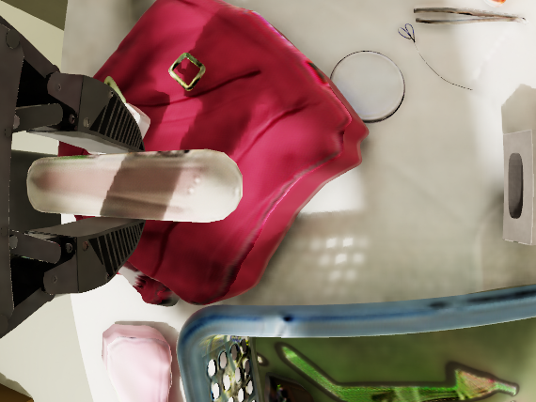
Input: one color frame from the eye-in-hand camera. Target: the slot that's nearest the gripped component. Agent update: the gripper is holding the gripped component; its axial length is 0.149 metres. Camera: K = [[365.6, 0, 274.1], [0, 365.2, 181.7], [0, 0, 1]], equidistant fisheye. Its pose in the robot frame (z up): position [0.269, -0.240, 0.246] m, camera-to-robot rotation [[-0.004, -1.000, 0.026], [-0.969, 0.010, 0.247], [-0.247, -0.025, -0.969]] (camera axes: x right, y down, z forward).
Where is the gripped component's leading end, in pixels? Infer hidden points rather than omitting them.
[241, 185]

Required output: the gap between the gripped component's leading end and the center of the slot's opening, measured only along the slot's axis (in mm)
150.1

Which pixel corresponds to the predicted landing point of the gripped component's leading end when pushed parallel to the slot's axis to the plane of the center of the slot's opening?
[513, 184]

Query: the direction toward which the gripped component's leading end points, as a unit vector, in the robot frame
[-0.01, -1.00, 0.00]

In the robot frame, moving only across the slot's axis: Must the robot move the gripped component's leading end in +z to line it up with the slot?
yes

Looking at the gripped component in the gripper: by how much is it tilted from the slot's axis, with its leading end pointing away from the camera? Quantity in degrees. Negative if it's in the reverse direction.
-20

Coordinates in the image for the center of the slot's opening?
[515, 185]

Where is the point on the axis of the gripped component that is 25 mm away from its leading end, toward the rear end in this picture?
[191, 185]

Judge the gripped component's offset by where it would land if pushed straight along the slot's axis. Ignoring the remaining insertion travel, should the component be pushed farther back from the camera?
No.

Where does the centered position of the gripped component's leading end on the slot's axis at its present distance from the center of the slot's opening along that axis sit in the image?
[241, 187]

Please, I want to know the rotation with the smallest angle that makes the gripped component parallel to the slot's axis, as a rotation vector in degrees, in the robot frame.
[20, 0, 1]

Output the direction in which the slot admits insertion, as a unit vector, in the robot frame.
[0.00, -0.94, -0.34]
